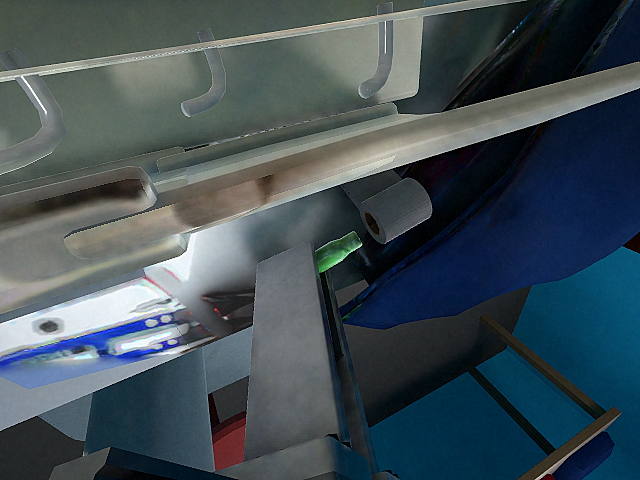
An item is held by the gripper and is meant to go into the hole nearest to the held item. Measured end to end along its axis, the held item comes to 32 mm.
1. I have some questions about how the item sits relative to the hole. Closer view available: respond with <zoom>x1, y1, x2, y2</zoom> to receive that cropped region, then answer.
<zoom>310, 190, 410, 290</zoom>
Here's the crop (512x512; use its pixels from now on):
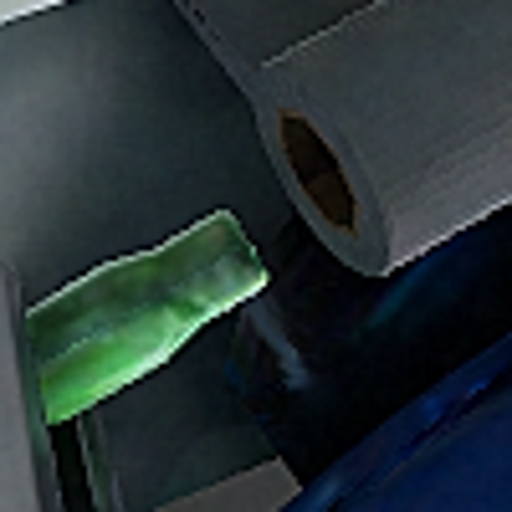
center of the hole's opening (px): [317, 172]
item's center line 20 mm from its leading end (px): [70, 350]
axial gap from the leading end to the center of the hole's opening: 6.4 mm
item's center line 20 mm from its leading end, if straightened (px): [67, 347]
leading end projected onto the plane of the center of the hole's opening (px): [305, 212]
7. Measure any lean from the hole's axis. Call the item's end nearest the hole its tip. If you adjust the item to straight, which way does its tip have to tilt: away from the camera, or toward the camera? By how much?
Away from the camera, 16 degrees
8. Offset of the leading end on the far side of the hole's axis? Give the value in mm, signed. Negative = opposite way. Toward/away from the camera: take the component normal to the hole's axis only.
8.8
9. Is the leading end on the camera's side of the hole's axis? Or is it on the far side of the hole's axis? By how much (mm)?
far side, 8.8 mm
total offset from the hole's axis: 9.2 mm
